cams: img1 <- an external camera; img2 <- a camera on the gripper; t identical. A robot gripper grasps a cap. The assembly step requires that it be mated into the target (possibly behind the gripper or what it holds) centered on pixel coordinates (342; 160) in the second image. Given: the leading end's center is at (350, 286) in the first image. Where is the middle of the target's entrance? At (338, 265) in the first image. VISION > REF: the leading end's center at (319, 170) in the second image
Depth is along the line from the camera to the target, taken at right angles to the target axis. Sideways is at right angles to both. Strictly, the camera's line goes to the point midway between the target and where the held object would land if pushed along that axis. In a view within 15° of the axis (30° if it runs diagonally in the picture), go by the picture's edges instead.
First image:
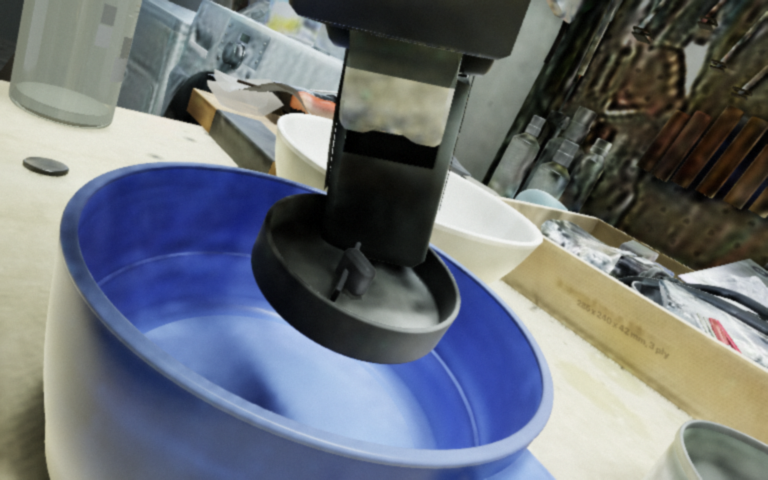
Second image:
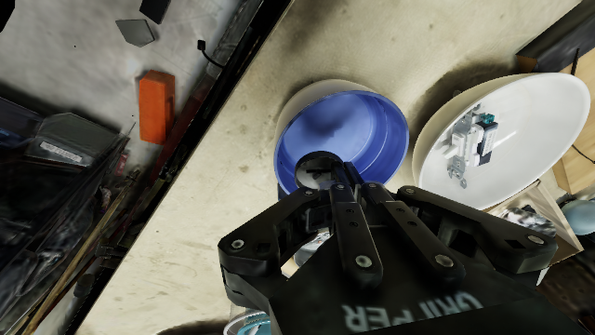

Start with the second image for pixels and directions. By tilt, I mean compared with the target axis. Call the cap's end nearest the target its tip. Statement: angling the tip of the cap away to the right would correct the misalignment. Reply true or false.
false
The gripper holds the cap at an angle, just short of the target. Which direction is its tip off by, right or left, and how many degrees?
Right, 9 degrees
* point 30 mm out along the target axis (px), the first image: (392, 145)
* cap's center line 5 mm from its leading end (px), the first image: (361, 266)
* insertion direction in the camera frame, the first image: [-0.41, 0.86, 0.31]
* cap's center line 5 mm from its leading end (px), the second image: (320, 175)
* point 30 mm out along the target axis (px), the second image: (356, 184)
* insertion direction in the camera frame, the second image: [-0.15, -0.59, 0.80]
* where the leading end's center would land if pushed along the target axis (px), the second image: (317, 166)
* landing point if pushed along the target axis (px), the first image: (338, 310)
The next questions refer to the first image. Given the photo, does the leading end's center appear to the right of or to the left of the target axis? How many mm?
right, 3.9 mm
